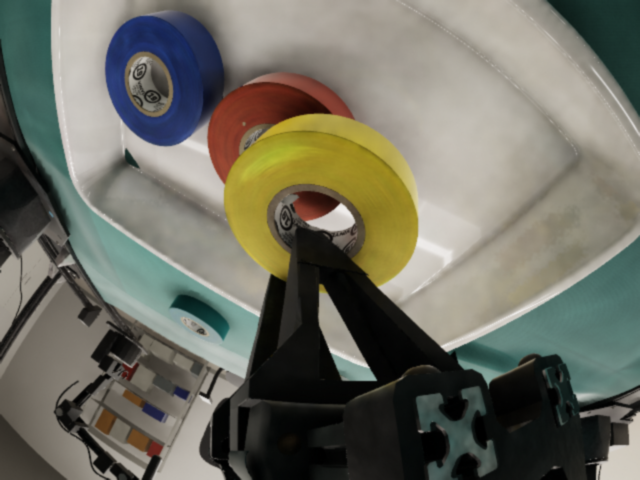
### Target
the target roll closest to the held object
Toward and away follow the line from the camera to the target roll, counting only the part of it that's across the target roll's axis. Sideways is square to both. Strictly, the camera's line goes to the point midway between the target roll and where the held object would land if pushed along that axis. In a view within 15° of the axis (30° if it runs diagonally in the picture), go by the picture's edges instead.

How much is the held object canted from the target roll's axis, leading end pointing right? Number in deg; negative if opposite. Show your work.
Leading end at (326, 201)
10 mm back along its center line: (319, 215)
If it were straight, that would be at (319, 216)
The difference has a component of 0.1 px right
At about 2.55 px/mm, that's 0.1 / 2.55 = 0.0 mm
Its rear end leans asin(0.0 / 10) = 0° that way
Answer: 0
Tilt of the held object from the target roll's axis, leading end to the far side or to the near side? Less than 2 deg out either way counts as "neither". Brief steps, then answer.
Leading end at (326, 201)
10 mm back along its center line: (319, 215)
If it were straight, that would be at (319, 216)
The difference has a component of 1.3 px to the near side
At about 1.9 px/mm, that's 1.3 / 1.9 = 0.7 mm
Its rear end leans asin(0.7 / 10) = 4° that way, so its leading end points to the far side
Answer: far side
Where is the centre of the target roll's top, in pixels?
(273, 160)
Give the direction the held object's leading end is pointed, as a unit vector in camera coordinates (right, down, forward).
[0.25, -0.65, 0.72]
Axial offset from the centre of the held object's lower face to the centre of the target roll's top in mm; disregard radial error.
14.6 mm
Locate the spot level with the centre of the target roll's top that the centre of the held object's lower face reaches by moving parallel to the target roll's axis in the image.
(335, 182)
